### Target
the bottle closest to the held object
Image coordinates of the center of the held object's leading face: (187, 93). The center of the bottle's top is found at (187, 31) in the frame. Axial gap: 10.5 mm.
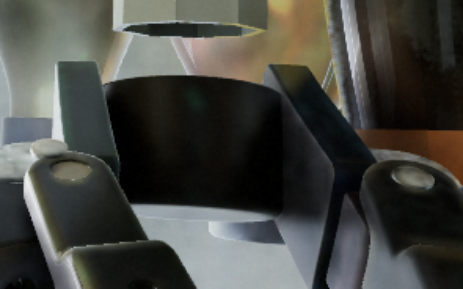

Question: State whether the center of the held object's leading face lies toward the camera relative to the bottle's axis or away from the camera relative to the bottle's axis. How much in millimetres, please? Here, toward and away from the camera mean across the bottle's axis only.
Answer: Hard to tell from this view: probably between 4.0 mm toward and 7.0 mm away. A closer look or another angle would help.
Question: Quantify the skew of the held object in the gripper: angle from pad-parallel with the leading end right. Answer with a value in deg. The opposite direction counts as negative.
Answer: +2
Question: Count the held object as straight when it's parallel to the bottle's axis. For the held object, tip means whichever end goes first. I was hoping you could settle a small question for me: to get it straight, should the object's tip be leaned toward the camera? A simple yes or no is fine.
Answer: Yes
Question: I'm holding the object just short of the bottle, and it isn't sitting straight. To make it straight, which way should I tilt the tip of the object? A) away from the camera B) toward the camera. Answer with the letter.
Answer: B
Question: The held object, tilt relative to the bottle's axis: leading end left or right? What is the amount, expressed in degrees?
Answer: 0°
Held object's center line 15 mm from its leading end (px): (186, 183)
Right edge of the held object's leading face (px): (284, 96)
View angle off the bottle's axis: 84°
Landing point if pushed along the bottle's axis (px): (188, 31)
